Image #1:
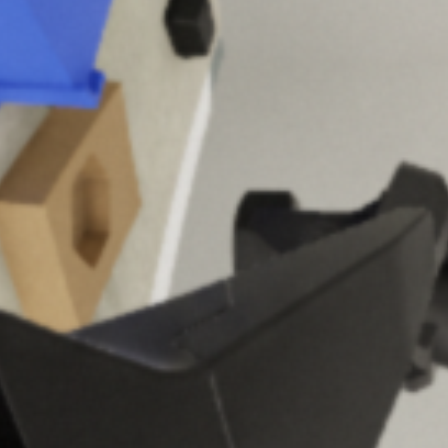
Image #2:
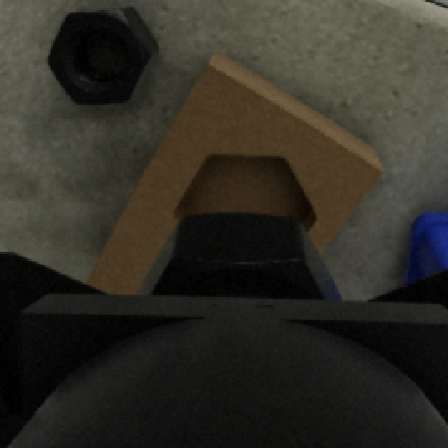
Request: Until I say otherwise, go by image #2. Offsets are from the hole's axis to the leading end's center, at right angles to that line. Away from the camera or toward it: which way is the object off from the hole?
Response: toward
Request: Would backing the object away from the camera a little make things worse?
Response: No
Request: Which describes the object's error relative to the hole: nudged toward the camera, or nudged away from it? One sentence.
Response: It's nudged toward the camera.
